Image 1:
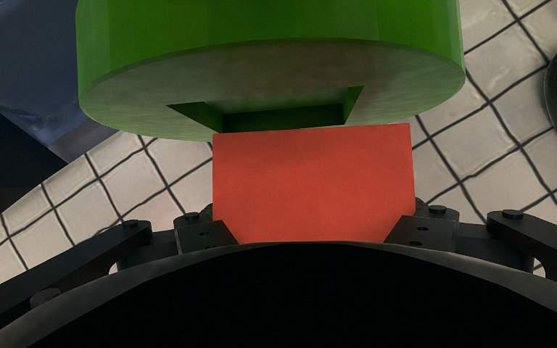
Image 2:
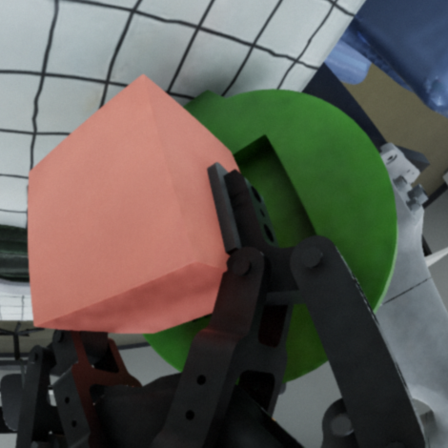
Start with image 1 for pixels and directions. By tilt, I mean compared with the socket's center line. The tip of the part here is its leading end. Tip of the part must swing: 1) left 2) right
1
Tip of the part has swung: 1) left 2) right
2
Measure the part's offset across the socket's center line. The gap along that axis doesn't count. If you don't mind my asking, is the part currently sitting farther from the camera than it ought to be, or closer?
closer
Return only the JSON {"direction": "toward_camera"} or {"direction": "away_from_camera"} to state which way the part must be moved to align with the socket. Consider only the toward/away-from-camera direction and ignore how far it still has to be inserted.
{"direction": "away_from_camera"}
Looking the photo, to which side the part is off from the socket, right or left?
Right
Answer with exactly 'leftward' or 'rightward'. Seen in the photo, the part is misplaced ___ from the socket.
rightward
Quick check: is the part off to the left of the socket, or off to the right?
It's off to the right.
